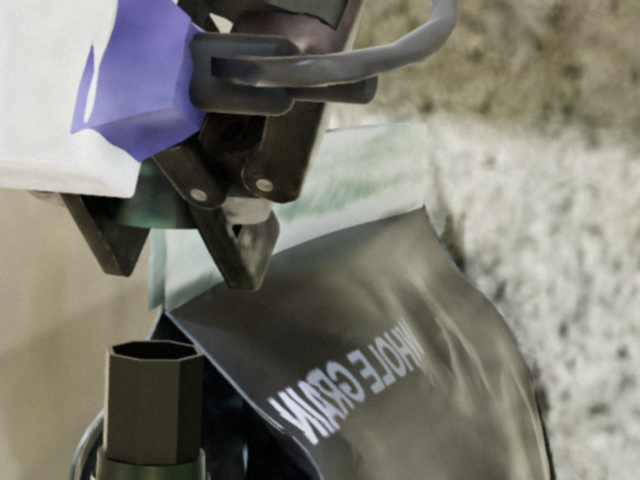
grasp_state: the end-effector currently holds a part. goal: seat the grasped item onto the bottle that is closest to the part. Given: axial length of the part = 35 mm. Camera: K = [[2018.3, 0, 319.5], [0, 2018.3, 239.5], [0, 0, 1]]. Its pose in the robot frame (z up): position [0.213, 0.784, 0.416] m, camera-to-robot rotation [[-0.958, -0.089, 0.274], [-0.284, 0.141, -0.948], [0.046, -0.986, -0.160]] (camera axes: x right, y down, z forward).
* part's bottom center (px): (170, 219)
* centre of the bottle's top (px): (154, 350)
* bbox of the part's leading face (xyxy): [108, 210, 232, 229]
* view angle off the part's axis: 81°
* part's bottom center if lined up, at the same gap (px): (159, 215)
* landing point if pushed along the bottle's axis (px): (165, 356)
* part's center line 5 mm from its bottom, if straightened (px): (171, 199)
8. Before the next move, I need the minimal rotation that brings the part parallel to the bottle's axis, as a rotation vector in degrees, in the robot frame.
[0, -1, 0]
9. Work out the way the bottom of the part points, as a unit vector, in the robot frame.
[-0.01, -0.01, -1.00]
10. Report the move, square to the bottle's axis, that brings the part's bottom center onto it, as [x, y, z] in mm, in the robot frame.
[4.7, -4.8, 0.0]
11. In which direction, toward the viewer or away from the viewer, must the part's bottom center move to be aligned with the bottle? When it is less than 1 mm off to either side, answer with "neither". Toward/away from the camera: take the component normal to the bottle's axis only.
away
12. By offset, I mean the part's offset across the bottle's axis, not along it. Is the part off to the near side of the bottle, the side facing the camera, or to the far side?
near
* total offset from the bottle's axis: 6.8 mm
